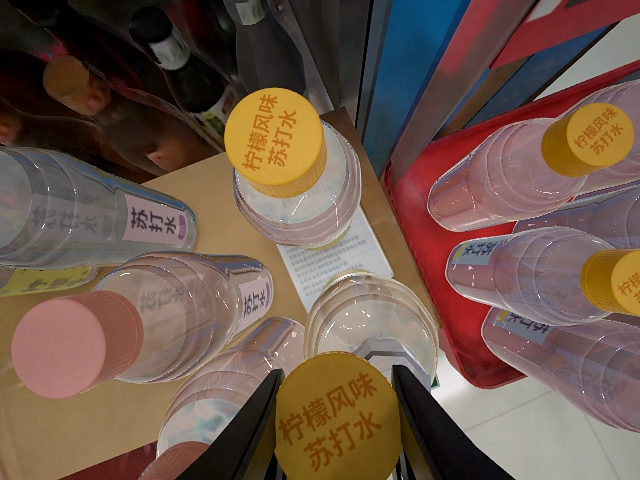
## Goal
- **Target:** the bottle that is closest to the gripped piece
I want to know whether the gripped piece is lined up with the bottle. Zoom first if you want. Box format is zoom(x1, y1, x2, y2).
zoom(140, 130, 490, 480)
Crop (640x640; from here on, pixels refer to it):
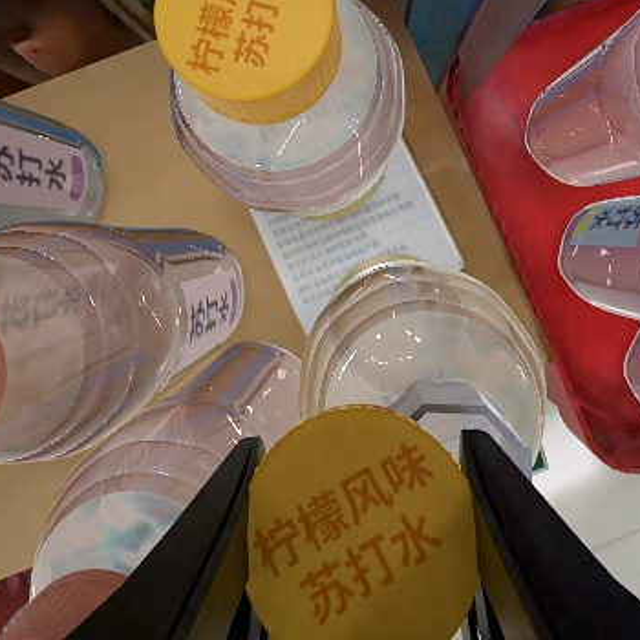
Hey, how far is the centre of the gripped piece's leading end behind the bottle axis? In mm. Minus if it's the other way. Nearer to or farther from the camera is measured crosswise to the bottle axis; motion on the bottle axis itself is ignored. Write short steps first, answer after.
Leading end at x=360, y=514, bottle at x=454, y=482
Gap along the axis ≈ 5.3 mm
Pushed straight on, it lands at x=360, y=498
Its miss has a component of 2.2 px away from the viewer
Scale that way ≈ 6.53 px/mm
Offset = 2.2 / 6.53 = 0.3 mm
Answer: 0.3
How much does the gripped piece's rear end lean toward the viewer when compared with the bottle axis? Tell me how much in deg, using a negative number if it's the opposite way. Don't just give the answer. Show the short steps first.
Leading end at x=360, y=514
10 mm back along its center line: x=359, y=525
If it were straight, that would be at x=360, y=547
The difference has a component of 20.9 px toward the viewer
At about 7.72 px/mm, that's 20.9 / 7.72 = 2.7 mm
Its rear end leans asin(2.7 / 10) = 16° that way, so its leading end points away from the viewer
Answer: 16
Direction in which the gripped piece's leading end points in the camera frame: [0.06, 0.33, 0.94]
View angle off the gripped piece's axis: 8°
